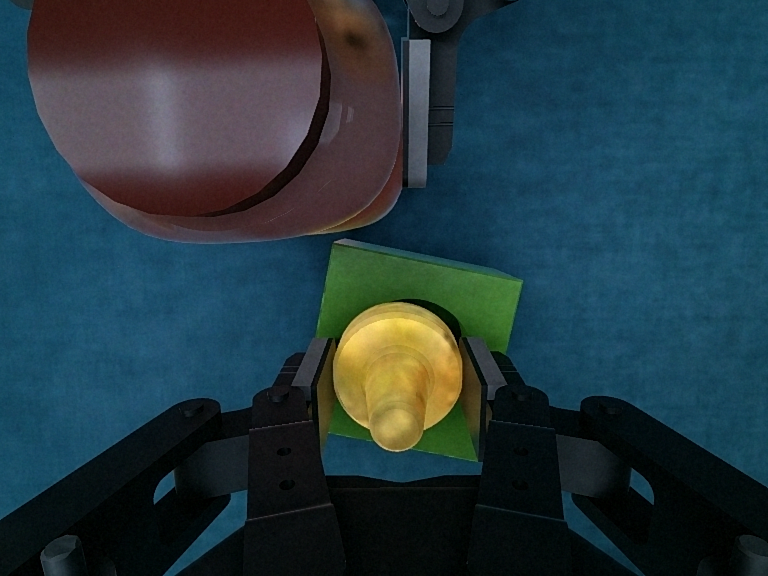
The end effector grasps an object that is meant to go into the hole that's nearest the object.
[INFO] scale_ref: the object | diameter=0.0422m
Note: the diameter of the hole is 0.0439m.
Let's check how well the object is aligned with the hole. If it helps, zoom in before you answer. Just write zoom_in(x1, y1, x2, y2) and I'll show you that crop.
zoom_in(250, 250, 540, 540)
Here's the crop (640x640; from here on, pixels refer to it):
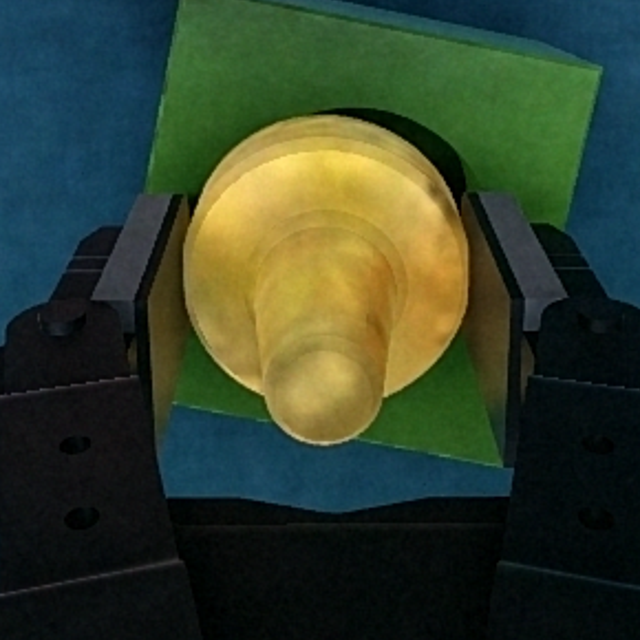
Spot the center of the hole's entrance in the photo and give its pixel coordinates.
[353, 246]
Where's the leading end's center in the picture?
[325, 244]
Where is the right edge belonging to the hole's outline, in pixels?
[493, 230]
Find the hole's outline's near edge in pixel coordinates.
[338, 108]
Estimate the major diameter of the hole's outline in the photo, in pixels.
278 px
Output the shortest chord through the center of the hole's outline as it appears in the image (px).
270 px
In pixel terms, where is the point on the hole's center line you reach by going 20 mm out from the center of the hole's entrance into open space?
[360, 287]
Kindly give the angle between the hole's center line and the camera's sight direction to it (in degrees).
17°
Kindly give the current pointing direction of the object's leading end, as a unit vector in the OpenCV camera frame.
[0.03, -0.19, 0.98]
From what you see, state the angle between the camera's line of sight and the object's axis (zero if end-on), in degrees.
20°
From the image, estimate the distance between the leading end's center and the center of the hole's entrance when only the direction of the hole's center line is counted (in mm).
1 mm
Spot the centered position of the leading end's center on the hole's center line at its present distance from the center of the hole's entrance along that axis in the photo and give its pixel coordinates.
[354, 248]
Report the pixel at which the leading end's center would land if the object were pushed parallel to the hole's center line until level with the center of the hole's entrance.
[325, 241]
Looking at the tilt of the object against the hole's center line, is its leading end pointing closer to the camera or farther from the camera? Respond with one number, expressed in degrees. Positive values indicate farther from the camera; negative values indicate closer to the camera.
-3
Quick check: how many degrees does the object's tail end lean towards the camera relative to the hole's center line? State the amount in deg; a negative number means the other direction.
-3
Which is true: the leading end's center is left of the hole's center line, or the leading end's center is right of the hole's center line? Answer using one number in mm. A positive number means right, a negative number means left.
-4
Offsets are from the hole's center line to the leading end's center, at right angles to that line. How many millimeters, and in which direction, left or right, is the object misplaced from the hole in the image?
4 mm, left
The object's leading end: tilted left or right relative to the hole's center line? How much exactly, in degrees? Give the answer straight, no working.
Right, 1°
